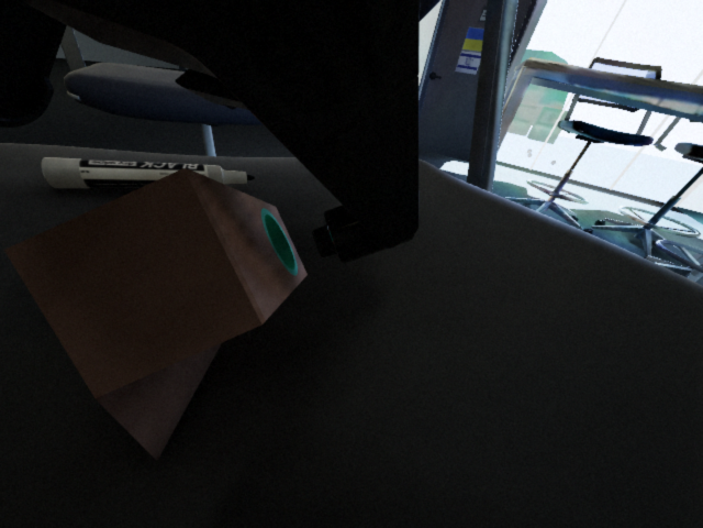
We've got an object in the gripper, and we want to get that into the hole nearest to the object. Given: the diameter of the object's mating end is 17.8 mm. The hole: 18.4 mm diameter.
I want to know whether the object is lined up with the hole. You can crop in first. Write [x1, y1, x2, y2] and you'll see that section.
[240, 180, 390, 330]
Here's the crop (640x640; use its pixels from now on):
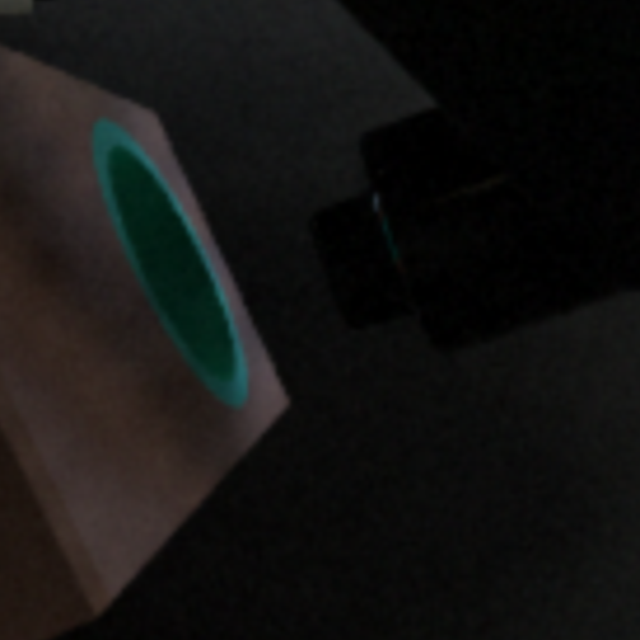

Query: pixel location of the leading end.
(329, 275)

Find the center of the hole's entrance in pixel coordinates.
(176, 265)

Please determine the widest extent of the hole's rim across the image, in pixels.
263

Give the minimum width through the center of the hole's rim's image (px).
59

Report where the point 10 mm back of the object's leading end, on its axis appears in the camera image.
(454, 229)

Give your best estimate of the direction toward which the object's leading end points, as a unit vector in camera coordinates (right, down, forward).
[-0.94, 0.34, -0.02]

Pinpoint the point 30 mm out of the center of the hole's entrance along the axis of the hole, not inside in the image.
(556, 94)

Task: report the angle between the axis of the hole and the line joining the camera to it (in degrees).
77

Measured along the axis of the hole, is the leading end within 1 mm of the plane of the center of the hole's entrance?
No

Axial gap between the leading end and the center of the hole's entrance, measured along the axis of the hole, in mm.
9.5 mm

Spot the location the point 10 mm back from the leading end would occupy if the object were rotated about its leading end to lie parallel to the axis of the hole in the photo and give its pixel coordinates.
(451, 220)

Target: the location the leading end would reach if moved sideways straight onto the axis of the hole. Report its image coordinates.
(296, 211)

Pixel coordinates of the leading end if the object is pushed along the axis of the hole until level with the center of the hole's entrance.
(215, 326)

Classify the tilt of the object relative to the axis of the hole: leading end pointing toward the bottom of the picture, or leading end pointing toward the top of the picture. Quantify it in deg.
4° up

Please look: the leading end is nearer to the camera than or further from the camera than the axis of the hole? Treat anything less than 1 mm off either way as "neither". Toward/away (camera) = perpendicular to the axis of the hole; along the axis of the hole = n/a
Further

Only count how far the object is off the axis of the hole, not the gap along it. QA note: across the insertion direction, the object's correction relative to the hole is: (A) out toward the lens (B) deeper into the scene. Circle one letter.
A

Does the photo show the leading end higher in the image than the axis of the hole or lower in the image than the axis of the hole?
Lower

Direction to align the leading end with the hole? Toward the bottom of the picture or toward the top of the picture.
Up

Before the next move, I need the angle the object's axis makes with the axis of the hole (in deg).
4
